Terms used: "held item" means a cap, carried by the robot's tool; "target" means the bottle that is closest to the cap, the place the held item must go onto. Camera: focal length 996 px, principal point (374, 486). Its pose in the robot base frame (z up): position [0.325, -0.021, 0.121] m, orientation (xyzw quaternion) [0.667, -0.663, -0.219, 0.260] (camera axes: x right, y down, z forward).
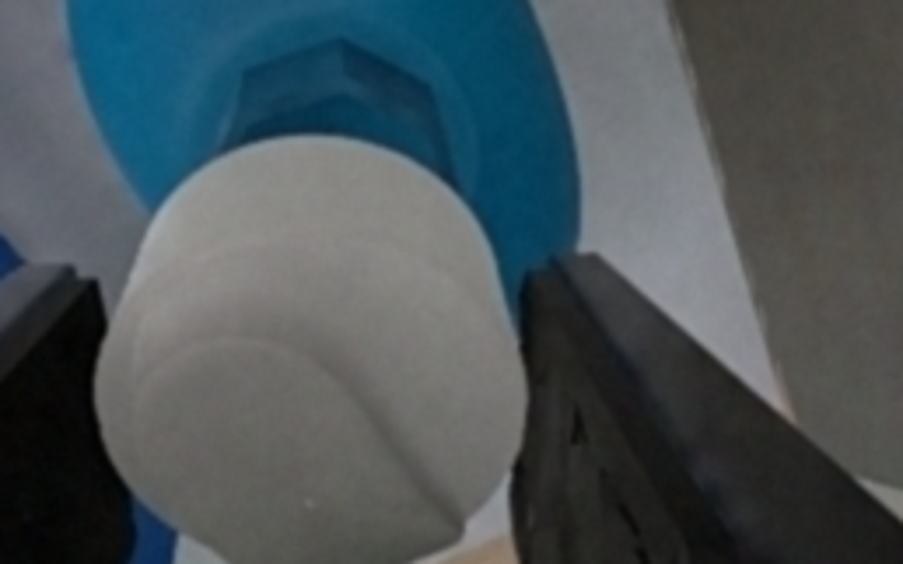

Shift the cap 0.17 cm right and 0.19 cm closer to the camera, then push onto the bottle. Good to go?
No. Tilt the cap's tail end 2° right and 2° closer to the camera, pivoting on its leading end. Then make that move, and guide it straight on.
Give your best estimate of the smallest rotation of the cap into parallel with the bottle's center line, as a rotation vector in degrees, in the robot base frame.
[2, 2, 0]
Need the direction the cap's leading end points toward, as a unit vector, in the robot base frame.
[0.04, -0.04, -1.00]
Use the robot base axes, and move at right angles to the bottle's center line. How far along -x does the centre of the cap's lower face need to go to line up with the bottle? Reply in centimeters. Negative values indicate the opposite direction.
-0.20
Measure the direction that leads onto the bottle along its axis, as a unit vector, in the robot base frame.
[0.00, 0.00, -1.00]
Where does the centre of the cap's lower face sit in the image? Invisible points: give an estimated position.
(318, 313)
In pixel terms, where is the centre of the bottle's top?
(333, 217)
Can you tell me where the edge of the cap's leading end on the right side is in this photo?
(499, 312)
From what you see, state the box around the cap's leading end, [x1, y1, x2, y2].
[134, 136, 499, 451]
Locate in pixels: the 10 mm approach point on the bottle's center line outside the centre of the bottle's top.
(336, 265)
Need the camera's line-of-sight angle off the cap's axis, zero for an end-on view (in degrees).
32
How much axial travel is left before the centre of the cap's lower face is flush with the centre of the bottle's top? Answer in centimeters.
1.50 cm
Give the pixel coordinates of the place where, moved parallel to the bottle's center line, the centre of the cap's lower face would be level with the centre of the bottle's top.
(317, 236)
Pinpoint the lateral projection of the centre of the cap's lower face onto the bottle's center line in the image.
(337, 292)
